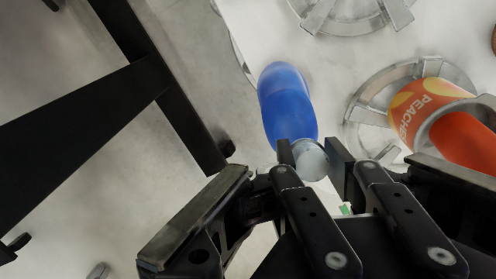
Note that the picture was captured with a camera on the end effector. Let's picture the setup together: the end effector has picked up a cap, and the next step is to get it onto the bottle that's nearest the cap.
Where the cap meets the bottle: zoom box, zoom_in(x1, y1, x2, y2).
zoom_in(260, 110, 360, 210)
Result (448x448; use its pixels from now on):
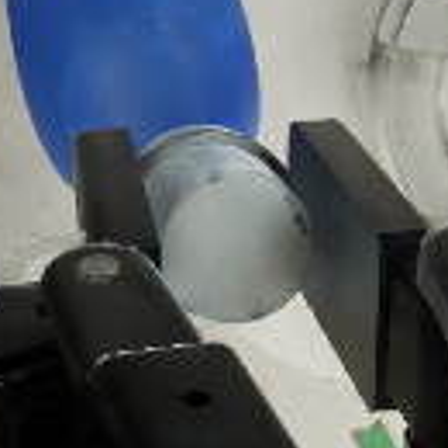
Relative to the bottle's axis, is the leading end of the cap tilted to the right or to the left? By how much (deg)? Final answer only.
7° left
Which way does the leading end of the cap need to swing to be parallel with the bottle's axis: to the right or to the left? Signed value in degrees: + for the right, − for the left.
7
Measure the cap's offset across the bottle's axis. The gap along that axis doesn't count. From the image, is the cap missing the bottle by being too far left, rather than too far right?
No
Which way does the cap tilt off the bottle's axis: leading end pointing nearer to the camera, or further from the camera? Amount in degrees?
19° further
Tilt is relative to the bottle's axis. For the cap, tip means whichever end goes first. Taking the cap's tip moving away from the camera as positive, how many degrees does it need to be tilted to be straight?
-19°
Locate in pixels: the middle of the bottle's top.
(153, 138)
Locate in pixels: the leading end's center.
(199, 215)
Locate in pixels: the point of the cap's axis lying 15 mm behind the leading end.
(220, 234)
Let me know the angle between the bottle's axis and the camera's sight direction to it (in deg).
27
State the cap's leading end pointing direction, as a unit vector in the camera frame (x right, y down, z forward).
[0.01, -0.10, 0.99]
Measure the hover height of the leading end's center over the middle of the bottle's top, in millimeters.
24.2
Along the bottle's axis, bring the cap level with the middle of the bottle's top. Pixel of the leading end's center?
(179, 139)
